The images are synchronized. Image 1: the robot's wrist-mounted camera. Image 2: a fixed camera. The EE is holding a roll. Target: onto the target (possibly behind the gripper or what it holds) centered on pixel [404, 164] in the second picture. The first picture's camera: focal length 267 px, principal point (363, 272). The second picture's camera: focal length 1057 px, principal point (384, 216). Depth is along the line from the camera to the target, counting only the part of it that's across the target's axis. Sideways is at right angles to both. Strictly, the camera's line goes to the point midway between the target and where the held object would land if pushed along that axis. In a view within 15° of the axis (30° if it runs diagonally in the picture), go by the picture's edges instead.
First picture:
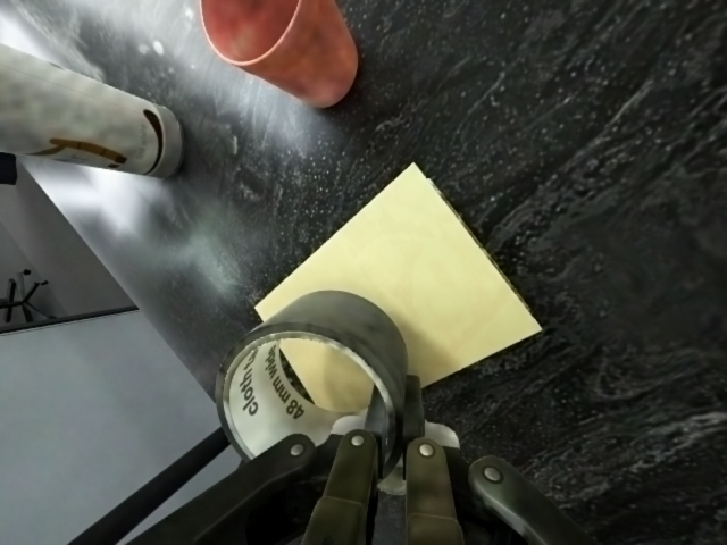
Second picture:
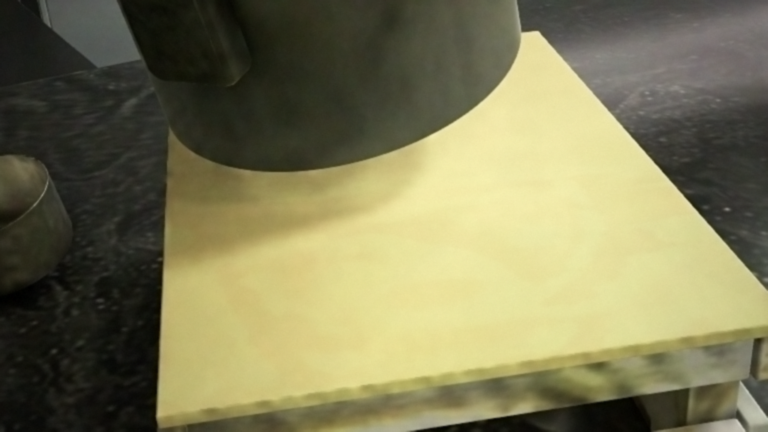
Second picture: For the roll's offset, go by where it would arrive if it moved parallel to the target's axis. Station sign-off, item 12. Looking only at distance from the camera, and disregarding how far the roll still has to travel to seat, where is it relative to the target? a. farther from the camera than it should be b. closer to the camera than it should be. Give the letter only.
a
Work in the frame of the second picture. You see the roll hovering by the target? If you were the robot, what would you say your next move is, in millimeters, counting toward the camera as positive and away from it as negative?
+24.0 mm
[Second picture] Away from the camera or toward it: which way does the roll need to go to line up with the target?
toward
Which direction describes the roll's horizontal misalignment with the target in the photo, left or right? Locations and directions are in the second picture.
Left
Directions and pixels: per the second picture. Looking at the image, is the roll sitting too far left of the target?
Yes
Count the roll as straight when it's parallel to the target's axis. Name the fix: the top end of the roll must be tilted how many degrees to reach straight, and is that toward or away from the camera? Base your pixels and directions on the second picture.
9 degrees away from the camera
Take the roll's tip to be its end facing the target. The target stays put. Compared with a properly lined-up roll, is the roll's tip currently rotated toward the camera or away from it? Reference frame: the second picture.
The tip is rotated 9° away from the camera.
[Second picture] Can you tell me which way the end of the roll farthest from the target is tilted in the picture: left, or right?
Left
